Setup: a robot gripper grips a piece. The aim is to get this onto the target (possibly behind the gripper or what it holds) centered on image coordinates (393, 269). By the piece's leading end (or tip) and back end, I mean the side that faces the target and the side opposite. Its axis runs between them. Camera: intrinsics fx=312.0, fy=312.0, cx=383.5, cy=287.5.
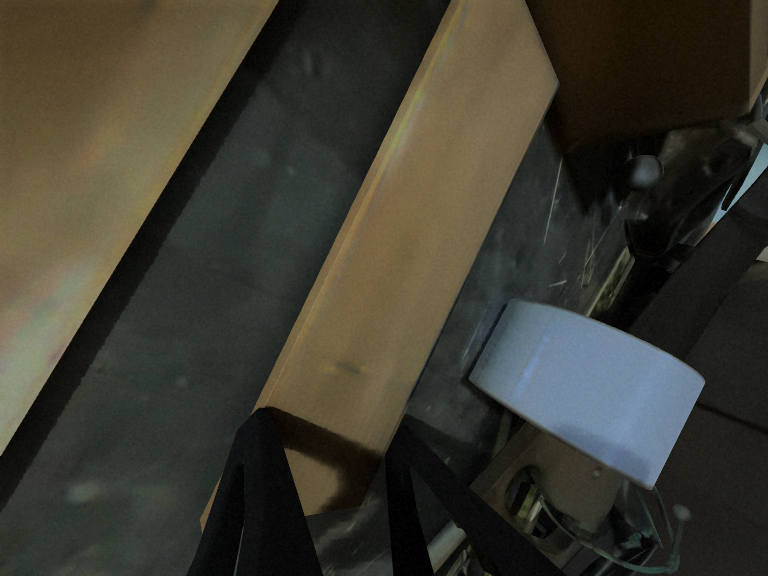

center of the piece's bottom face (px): [406, 264]
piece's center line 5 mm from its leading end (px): [414, 267]
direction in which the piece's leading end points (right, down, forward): [-0.58, -0.27, 0.77]
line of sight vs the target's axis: 41 deg
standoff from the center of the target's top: 6.9 mm
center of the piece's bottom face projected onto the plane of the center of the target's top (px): [396, 261]
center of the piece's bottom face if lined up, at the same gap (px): [403, 273]
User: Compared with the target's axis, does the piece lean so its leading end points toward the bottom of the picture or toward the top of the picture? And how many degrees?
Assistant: down, 1 deg
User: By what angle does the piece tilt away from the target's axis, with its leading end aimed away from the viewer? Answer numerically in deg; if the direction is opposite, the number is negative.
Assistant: 0
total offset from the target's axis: 3.9 mm
